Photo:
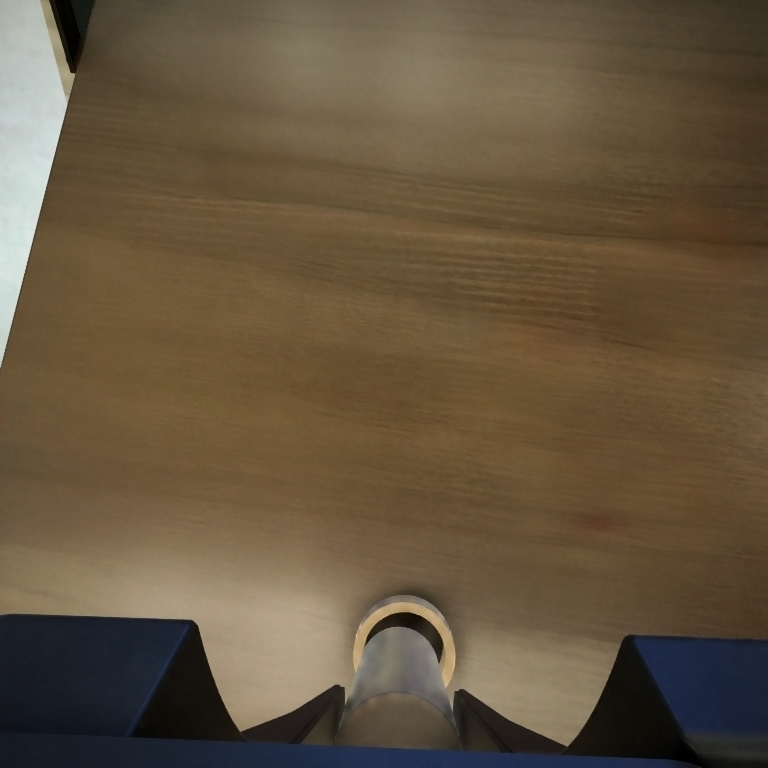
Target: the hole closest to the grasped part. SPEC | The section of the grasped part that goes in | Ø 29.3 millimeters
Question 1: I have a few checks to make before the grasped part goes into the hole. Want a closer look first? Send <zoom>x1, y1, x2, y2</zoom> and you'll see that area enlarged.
<zoom>280, 478, 570, 768</zoom>
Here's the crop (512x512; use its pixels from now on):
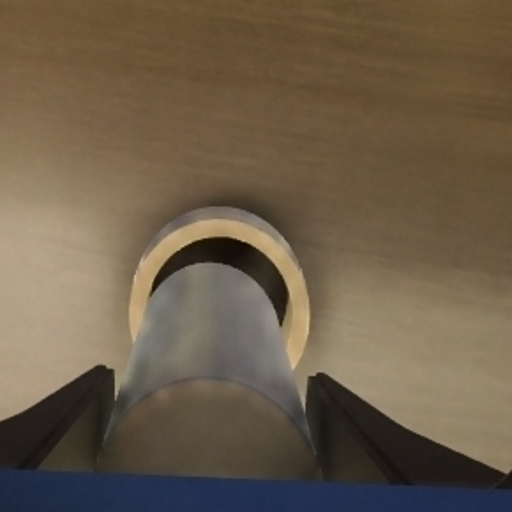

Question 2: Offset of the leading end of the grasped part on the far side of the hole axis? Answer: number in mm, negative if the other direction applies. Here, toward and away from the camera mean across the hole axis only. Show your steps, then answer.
Leading end at (210, 337), hole at (219, 313)
Gap along the axis ≈ 14.7 mm
Pushed straight in, it lands at (210, 315)
Its miss has a component of 1.7 px away from the camera
Scale that way ≈ 4.77 px/mm
Offset = 1.7 / 4.77 = 0.4 mm
Answer: 0.4

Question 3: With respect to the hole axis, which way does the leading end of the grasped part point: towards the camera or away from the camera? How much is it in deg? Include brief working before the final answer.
If it were straight, the grasped part would be seen about 17° from end-on
It's seen about 13° from end-on
Its rear end leans 17 - 13 = 4° towards the camera, so its leading end points away from the camera
Answer: Away, 4°

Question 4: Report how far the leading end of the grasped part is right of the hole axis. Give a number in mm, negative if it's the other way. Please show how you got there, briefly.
Leading end at (210, 337), hole at (219, 313)
Gap along the axis ≈ 14.7 mm
Pushed straight in, it lands at (210, 315)
Its miss has a component of 9.3 px left
Scale that way ≈ 4.47 px/mm
Offset = 9.3 / 4.47 = 2.1 mm
Answer: -2.1

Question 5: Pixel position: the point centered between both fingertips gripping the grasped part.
(202, 394)

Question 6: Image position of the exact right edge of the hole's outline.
(292, 313)

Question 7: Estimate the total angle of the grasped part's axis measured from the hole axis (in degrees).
5°
